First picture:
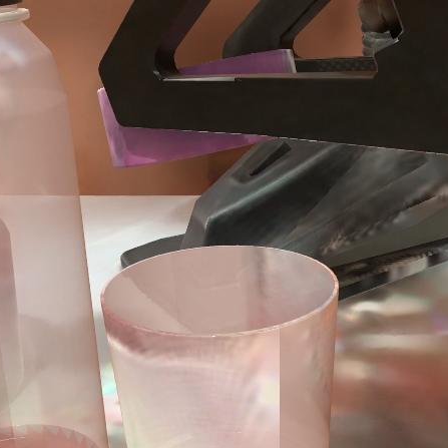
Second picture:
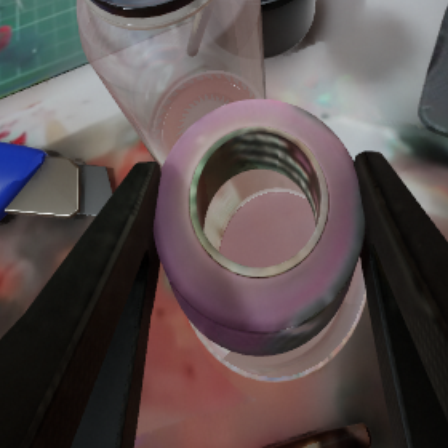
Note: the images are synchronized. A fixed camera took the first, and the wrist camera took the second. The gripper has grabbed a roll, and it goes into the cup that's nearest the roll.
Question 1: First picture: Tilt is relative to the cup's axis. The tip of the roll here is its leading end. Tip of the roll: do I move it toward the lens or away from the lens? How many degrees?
Away from the lens, 10°

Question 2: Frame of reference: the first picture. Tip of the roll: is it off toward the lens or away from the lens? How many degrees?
Toward the lens, 10°

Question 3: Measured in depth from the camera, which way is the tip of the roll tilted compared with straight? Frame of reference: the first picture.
Toward the camera

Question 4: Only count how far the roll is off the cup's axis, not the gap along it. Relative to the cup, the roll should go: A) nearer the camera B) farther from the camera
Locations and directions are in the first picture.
B

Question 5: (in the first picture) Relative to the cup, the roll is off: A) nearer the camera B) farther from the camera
A

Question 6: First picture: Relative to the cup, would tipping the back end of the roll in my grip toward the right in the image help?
Yes

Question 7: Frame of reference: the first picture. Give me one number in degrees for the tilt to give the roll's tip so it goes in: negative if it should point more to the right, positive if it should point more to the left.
+8°

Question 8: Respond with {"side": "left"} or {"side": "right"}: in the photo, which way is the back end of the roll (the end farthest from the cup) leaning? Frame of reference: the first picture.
{"side": "left"}
